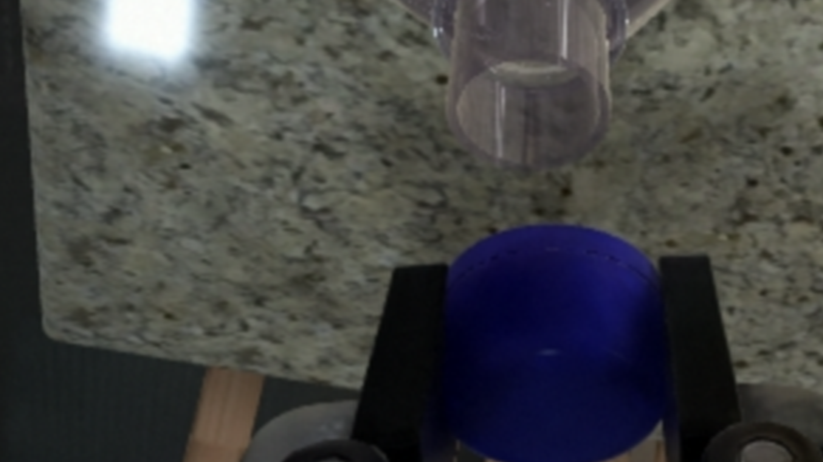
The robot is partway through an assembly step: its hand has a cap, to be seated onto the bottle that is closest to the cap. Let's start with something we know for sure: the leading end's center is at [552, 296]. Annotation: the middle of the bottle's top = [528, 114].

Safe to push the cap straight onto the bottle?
Not yet. Move the cap 4 mm left and 3 mm closer to the camera. Then push it straight on.
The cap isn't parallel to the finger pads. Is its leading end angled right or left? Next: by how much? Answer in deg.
0.4 degrees right
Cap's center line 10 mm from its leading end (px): [552, 356]
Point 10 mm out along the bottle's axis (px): [527, 161]
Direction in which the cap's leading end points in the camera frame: [-0.04, -0.75, 0.66]
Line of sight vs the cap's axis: 51.9 degrees
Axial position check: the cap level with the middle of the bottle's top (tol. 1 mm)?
No
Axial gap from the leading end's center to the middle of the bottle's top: 33 mm
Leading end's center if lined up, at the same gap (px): [524, 283]
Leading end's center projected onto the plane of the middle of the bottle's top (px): [553, 127]
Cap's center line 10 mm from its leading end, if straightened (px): [552, 357]
